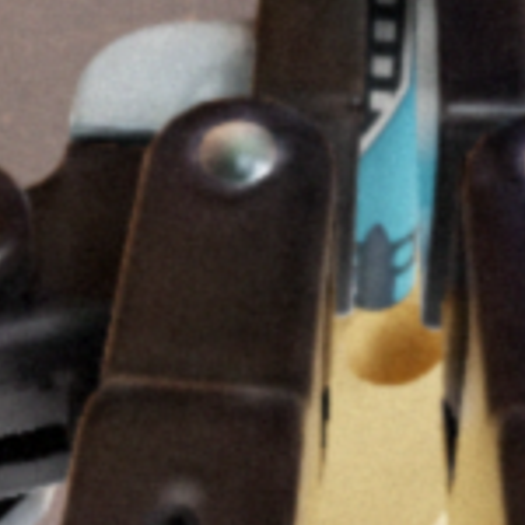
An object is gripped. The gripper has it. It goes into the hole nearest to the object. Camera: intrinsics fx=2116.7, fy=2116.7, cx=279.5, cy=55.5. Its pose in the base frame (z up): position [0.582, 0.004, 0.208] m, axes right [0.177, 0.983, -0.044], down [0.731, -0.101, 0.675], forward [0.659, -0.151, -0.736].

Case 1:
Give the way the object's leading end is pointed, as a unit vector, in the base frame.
[0.98, -0.19, -0.02]
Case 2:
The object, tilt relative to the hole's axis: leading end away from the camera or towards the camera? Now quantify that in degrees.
away, 3°
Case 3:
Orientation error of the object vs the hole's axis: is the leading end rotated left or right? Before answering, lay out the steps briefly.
Leading end at (370, 289)
30 mm back along its center line: (384, 57)
If it were straight, that would be at (317, 54)
The difference has a component of 64.0 px right
At about 11.94 px/mm, that's 64.0 / 11.94 = 5.4 mm
Its tail end leans asin(5.4 / 30) = 10° that way, so its leading end points left
So: left
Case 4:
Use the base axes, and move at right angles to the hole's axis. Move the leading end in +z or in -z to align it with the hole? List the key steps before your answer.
Move right ≈ 1.0 mm, along [0.00, 0.98, -0.17]
Move away from the camera ≈ -3.9 mm, along [0.00, -0.17, -0.98]
z: 1.0 × -0.17 + -3.9 × -0.98 = 3.7 mm
So: +z
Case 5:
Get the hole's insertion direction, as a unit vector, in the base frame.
[1.00, 0.00, 0.00]
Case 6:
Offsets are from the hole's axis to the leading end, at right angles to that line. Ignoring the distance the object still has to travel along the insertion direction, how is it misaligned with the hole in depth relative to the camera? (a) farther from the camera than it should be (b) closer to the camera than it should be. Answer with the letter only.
a
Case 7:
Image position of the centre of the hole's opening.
(393, 343)
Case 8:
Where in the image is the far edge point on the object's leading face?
(364, 258)
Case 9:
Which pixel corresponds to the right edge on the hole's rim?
(446, 331)
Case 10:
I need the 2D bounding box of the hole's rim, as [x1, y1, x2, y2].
[340, 302, 447, 385]
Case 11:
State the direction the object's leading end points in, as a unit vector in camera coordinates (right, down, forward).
[-0.01, 0.72, 0.69]
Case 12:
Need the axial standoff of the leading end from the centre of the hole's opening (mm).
3.6 mm
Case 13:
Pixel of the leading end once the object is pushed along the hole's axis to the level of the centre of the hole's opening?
(376, 314)
